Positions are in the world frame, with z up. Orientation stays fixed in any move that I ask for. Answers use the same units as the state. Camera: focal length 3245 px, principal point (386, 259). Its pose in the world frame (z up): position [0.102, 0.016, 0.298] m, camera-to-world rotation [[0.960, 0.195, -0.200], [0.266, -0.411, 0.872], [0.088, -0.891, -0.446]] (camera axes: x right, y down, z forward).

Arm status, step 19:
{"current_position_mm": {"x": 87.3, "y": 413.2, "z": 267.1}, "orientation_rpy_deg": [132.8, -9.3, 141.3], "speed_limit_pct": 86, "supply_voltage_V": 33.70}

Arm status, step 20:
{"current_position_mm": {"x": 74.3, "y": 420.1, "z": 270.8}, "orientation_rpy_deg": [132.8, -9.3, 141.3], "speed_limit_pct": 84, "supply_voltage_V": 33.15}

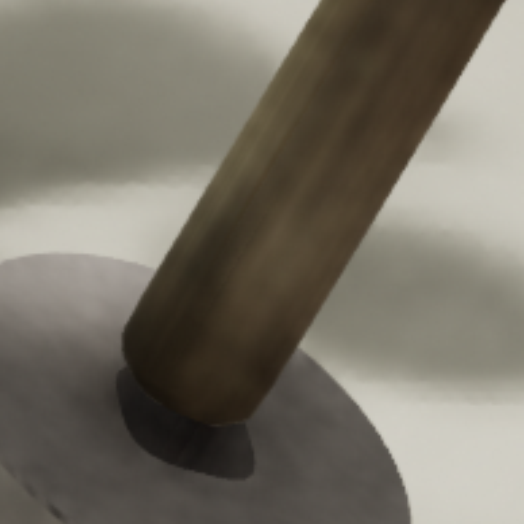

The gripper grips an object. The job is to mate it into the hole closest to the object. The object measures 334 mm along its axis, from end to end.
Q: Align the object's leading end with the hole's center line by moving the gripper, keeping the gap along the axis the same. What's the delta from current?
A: {"x": 2.8, "y": 0.6, "z": -1.3}
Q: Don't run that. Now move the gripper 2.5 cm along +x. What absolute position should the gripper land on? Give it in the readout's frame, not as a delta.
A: {"x": 99.3, "y": 420.1, "z": 270.8}
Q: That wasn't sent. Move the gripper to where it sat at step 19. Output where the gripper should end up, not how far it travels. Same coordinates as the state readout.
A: {"x": 87.3, "y": 413.2, "z": 267.1}
